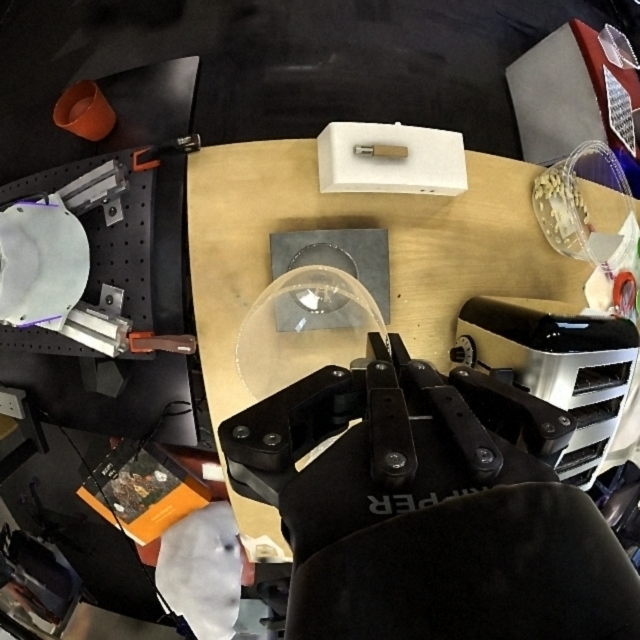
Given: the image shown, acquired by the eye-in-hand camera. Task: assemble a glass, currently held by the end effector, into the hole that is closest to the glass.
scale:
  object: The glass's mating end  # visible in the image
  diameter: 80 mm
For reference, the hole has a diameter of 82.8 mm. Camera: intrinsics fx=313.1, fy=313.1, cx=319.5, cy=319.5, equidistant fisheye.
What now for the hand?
Tilt the glass's tail end 7 degrees to the right and 7 degrees toward the top of the picture, pivoting on its leading end. Then slide it straight in.
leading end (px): (323, 279)
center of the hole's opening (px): (322, 278)
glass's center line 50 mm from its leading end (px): (321, 289)
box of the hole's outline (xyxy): [286, 243, 357, 313]
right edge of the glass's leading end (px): (358, 280)
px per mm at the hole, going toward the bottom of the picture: 0.9
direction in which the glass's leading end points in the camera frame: [0.04, -0.32, 0.95]
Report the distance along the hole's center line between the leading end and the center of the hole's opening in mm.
Can't tell exactly from nearly end-on: probably 0 to 37 mm. A look from the side would settle it.
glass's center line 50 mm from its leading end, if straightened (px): (327, 282)
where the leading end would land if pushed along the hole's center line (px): (322, 278)
